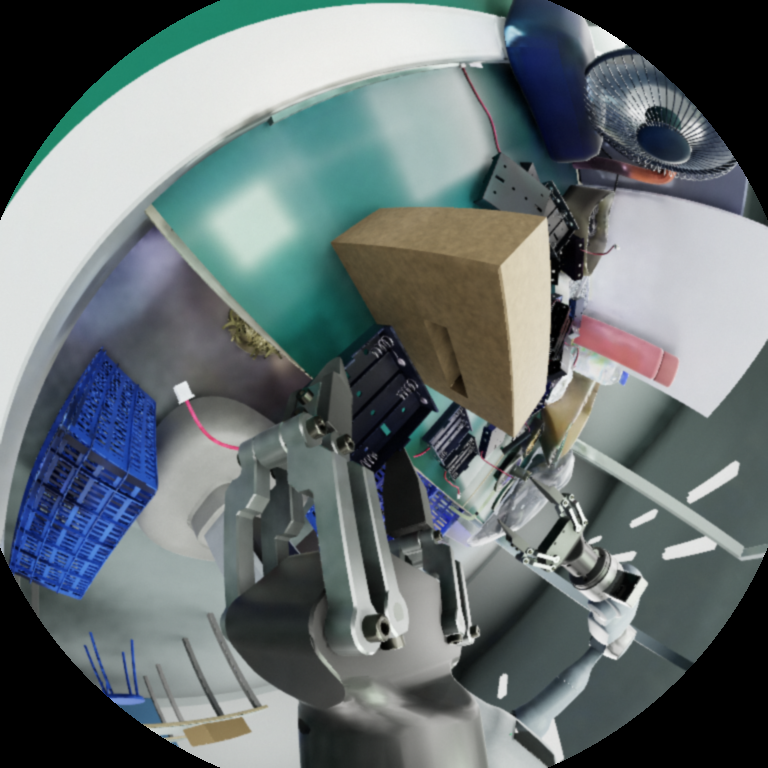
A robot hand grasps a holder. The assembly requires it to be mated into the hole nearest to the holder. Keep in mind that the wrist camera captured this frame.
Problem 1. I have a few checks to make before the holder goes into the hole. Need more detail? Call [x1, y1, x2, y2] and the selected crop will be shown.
[250, 230, 510, 490]
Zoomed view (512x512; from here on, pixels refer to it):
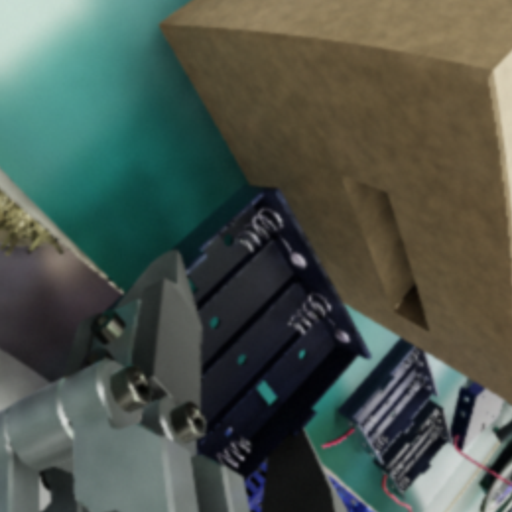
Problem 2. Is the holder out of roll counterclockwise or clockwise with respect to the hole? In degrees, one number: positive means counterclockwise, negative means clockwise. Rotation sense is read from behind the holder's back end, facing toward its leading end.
+13
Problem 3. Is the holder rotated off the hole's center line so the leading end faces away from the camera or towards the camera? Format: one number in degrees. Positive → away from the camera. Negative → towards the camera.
+6
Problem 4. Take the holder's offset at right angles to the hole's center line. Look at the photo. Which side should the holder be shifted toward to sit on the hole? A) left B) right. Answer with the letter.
B
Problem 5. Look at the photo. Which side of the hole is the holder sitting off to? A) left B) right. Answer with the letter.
A
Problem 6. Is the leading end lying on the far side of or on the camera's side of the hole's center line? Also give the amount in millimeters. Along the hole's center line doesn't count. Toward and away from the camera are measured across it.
camera's side, 1 mm
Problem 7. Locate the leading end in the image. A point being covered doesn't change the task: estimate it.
[315, 274]
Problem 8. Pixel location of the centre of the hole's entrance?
[390, 261]
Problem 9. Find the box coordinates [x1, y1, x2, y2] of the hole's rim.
[339, 173, 429, 332]
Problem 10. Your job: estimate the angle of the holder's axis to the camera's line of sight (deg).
67°
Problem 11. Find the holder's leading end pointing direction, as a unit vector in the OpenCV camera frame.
[0.67, -0.68, 0.30]
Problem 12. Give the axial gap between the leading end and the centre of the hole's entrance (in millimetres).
19 mm
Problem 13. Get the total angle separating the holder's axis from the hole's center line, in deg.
6°
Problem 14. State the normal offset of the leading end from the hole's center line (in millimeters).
13 mm
